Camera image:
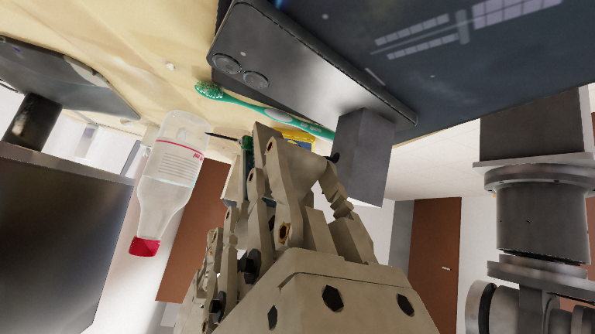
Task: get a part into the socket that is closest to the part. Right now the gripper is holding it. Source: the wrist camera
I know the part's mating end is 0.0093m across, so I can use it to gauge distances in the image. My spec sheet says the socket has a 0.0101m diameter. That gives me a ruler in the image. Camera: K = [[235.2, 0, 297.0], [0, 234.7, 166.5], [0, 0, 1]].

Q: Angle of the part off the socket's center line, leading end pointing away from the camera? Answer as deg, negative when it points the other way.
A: 13
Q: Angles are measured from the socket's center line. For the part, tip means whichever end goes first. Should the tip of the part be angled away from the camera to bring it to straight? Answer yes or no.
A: no
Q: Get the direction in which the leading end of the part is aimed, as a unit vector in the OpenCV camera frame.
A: [0.76, 0.14, 0.63]
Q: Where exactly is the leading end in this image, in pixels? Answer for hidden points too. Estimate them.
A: (329, 161)
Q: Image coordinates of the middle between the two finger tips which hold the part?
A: (261, 142)
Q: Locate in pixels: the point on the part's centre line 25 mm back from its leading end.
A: (309, 157)
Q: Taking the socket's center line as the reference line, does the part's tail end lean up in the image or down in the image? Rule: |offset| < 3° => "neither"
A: Down
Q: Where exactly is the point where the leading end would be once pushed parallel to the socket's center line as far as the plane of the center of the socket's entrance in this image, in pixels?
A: (331, 162)
